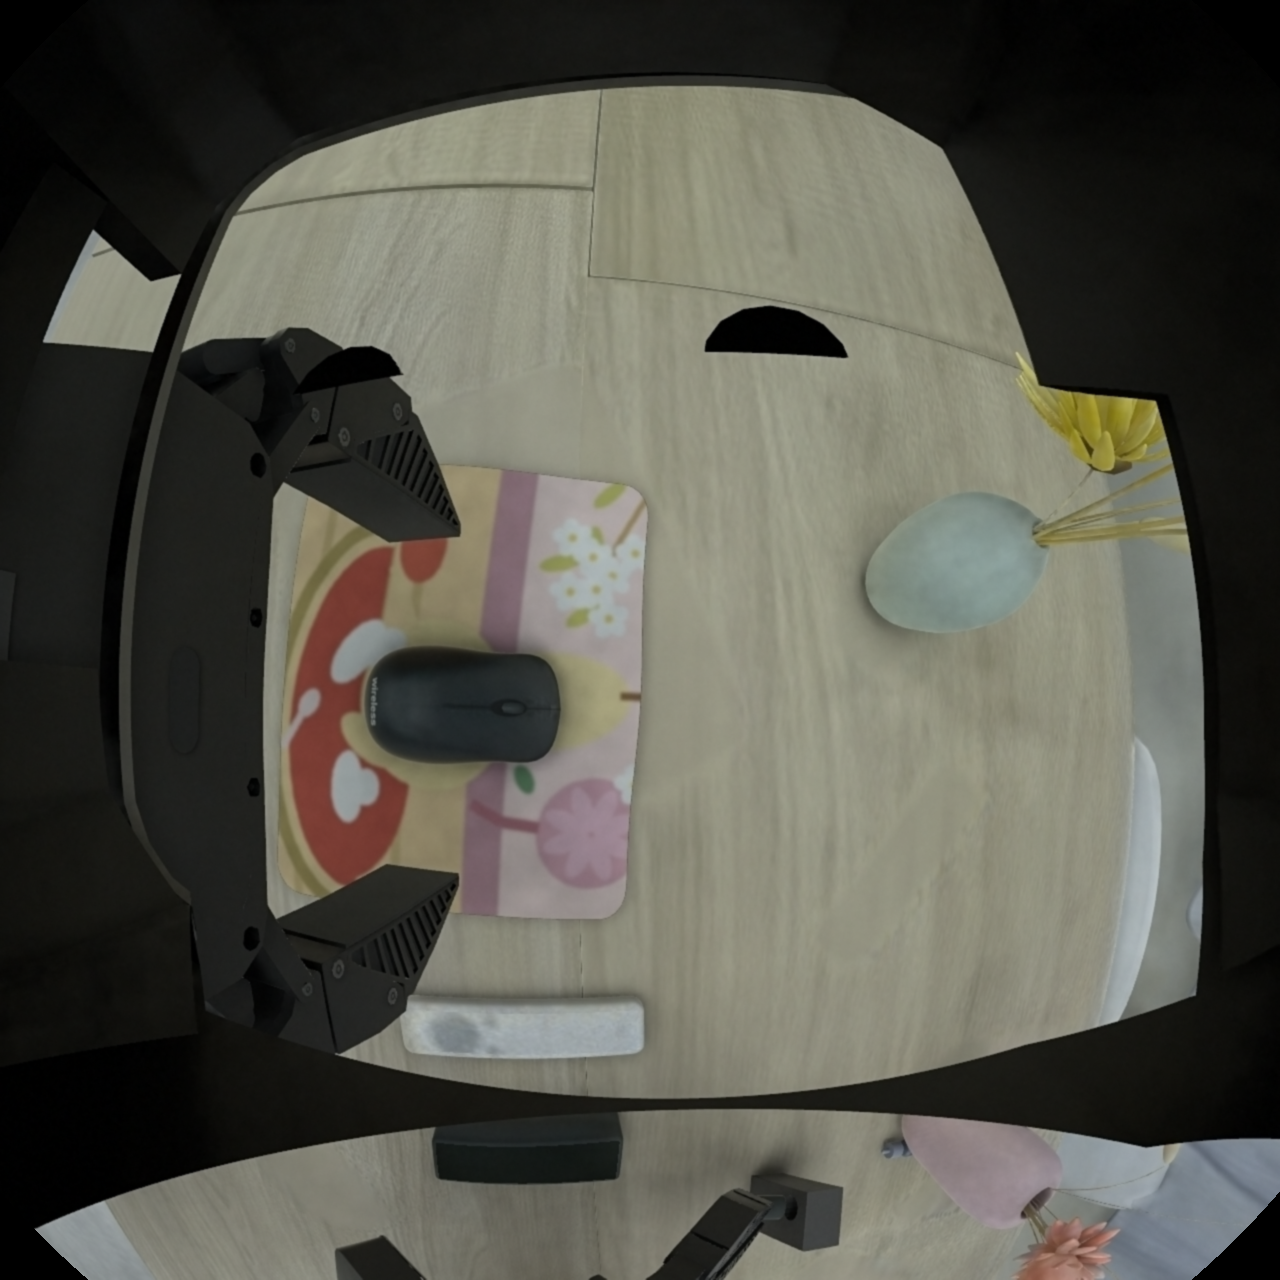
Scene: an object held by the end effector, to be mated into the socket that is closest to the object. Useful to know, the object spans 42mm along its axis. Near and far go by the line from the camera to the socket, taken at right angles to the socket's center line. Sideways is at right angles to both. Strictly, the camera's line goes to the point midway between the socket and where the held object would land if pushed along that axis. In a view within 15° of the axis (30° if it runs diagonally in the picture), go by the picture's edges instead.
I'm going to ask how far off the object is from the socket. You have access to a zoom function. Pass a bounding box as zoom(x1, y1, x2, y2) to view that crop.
zoom(740, 1150, 840, 1250)
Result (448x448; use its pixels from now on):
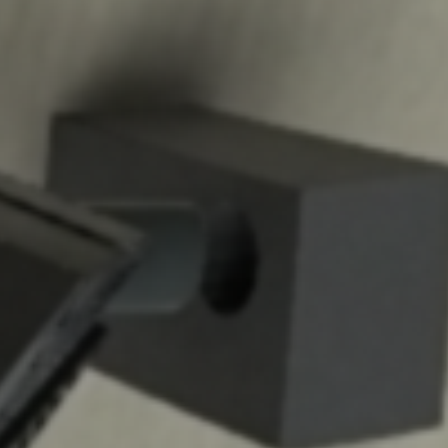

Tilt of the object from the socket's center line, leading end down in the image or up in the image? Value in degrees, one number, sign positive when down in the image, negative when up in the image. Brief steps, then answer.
Leading end at (188, 256)
10 mm back along its center line: (123, 253)
If it were straight, that would be at (126, 262)
The difference has a component of 9.4 px up in the image
At about 5.9 px/mm, that's 9.4 / 5.9 = 1.6 mm
Its rear end leans asin(1.6 / 10) = 9° that way, so its leading end points down in the image
Answer: 9

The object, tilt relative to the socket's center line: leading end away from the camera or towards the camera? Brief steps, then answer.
Leading end at (188, 256)
10 mm back along its center line: (123, 253)
If it were straight, that would be at (126, 262)
The difference has a component of 5.0 px away from the camera
At about 3.12 px/mm, that's 5.0 / 3.12 = 1.6 mm
Its rear end leans asin(1.6 / 10) = 9° that way, so its leading end points towards the camera
Answer: Towards

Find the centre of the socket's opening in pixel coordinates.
(226, 259)

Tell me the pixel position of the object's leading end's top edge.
(194, 202)

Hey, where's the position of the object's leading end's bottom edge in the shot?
(181, 310)

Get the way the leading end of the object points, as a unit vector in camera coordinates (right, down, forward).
[0.98, 0.20, -0.09]

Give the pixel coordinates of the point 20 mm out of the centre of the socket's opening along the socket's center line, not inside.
(104, 272)

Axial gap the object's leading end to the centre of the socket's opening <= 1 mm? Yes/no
No

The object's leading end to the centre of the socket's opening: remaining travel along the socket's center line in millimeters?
7.5 mm

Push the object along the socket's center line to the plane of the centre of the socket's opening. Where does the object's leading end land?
(233, 251)
